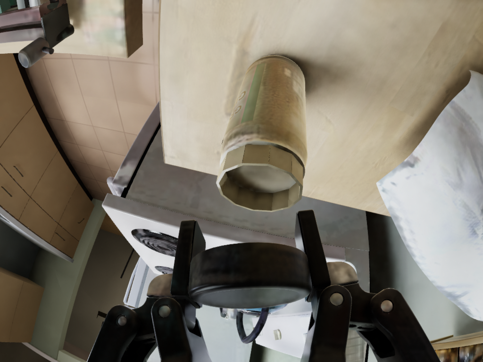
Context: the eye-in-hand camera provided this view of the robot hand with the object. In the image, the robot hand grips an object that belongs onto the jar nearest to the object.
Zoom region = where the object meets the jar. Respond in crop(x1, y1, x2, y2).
crop(140, 100, 380, 340)
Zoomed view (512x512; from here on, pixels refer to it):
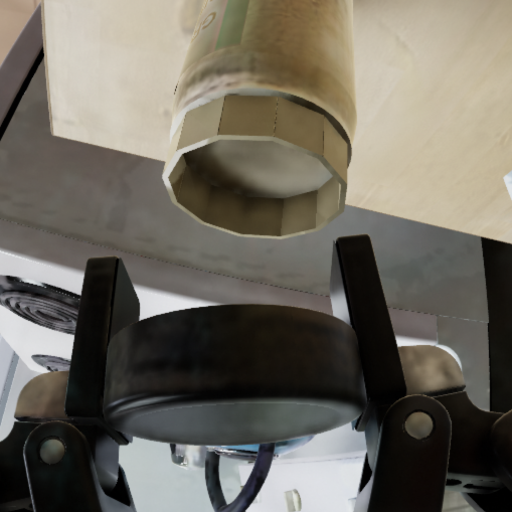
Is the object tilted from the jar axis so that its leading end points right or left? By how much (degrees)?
Left, 10°
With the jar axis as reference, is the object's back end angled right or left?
Right
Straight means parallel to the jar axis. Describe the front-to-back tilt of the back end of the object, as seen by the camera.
Leaning toward the camera
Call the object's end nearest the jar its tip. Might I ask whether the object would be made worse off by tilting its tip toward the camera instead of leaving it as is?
No
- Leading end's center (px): (232, 352)
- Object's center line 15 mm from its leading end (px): (235, 425)
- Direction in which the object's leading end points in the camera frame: [-0.03, -0.75, 0.66]
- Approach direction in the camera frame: [0.15, -0.81, 0.57]
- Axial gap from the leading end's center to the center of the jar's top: 37.1 mm
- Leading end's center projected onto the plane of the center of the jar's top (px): (255, 195)
